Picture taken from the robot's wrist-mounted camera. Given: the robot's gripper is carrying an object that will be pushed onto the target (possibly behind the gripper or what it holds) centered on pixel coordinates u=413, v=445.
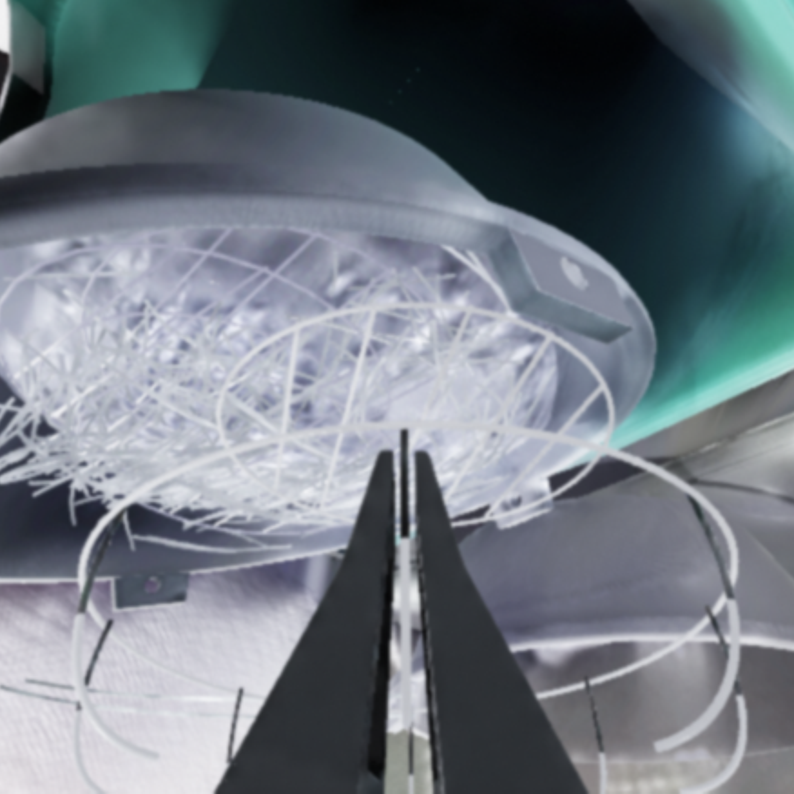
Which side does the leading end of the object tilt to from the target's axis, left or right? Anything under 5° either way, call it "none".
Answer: none

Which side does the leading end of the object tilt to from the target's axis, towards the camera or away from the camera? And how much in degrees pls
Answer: away, 6°

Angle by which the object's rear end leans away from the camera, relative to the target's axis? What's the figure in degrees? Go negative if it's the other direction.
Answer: -6

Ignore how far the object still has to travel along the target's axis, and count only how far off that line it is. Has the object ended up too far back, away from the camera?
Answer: Yes

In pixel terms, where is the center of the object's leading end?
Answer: [407, 615]

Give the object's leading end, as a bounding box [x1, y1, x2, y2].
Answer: [84, 416, 731, 706]

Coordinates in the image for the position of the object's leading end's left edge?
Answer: [98, 618]

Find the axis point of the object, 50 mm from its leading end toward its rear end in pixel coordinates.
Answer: [408, 771]

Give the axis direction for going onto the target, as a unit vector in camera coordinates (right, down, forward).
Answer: [0.01, -0.72, 0.69]

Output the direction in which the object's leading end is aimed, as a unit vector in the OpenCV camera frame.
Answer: [-0.01, -0.65, 0.76]

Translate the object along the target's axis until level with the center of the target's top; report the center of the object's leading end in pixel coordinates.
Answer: [409, 459]
